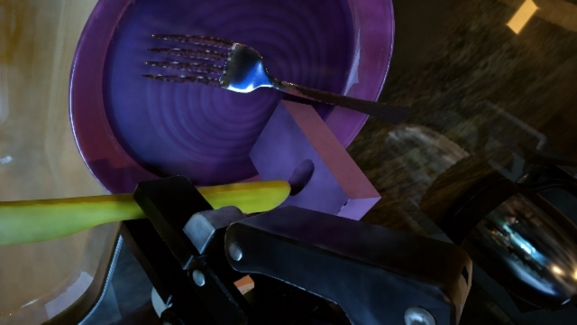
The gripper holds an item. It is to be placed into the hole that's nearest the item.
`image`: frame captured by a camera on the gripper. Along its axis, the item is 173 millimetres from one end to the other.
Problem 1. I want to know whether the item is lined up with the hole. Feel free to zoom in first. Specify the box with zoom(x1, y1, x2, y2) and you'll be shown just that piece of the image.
zoom(170, 110, 370, 310)
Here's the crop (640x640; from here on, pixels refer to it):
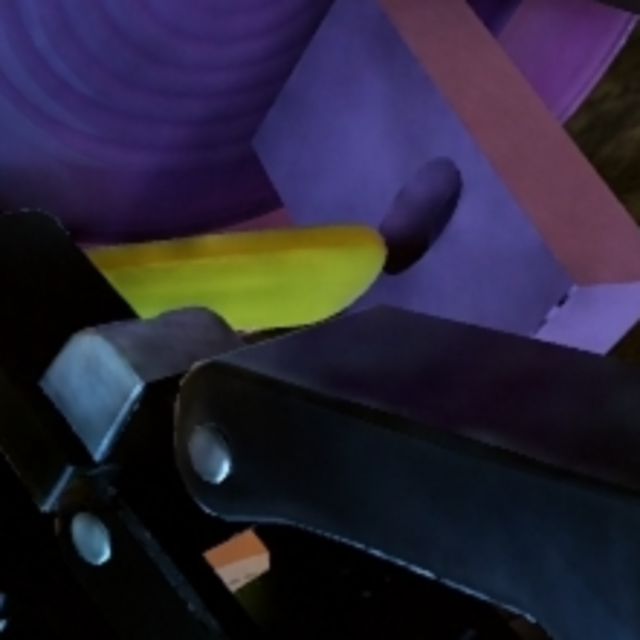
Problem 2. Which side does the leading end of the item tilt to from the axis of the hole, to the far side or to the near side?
far side
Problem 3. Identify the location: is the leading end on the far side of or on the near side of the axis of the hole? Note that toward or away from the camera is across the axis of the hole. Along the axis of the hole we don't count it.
far side
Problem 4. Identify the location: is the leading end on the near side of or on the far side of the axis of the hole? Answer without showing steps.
far side
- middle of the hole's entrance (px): (416, 216)
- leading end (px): (370, 272)
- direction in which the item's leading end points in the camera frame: [0.68, 0.02, 0.73]
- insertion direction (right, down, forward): [0.75, 0.03, 0.66]
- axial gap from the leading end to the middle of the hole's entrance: 10 mm
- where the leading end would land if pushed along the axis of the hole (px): (411, 270)
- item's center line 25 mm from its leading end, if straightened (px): (252, 277)
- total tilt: 6°
